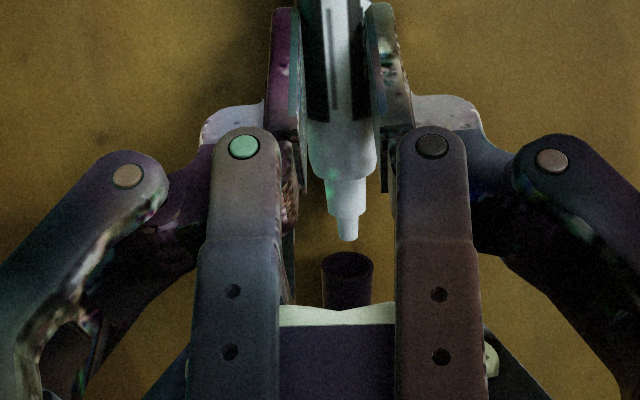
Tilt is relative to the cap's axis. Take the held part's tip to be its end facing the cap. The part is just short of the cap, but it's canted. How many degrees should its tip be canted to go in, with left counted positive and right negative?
+4°
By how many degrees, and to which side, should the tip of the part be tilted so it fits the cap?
4° to the left
